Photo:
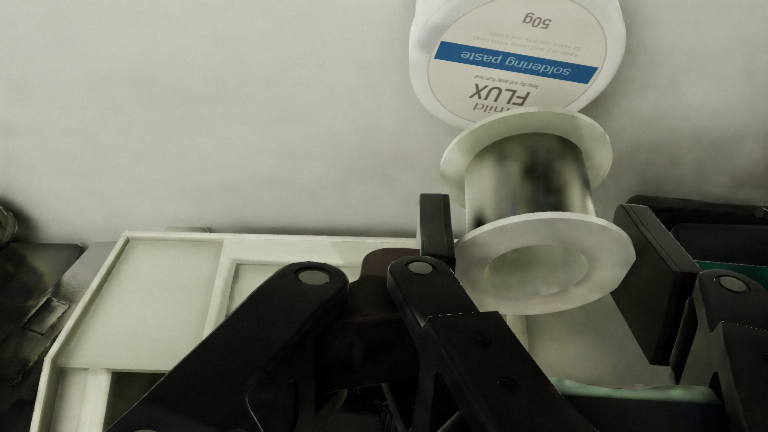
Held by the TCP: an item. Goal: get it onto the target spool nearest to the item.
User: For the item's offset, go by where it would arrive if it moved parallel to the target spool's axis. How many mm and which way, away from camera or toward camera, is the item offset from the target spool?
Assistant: 8 mm away from the camera.
